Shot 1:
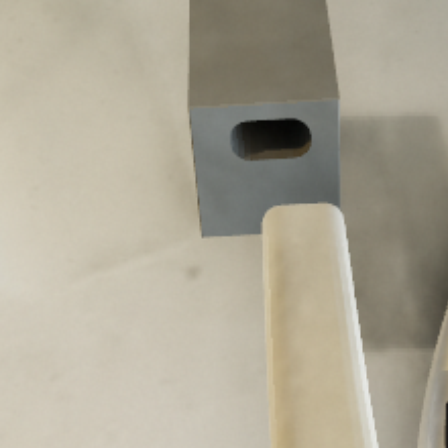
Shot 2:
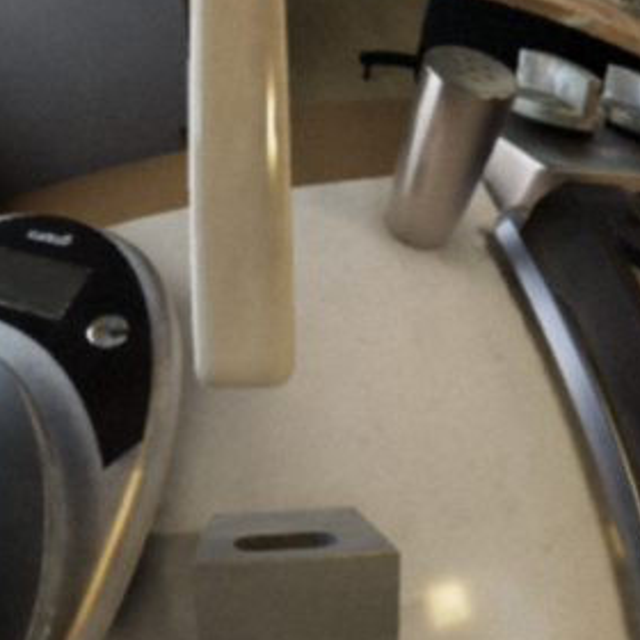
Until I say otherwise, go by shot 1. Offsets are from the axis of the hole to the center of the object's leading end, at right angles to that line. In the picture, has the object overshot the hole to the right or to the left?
It has overshot to the right.
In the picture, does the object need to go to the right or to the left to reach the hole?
It needs to go to the left.
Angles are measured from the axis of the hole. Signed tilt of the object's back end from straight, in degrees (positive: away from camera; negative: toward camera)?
-10.2°
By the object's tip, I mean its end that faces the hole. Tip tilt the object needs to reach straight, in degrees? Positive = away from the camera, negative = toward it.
-10.2°
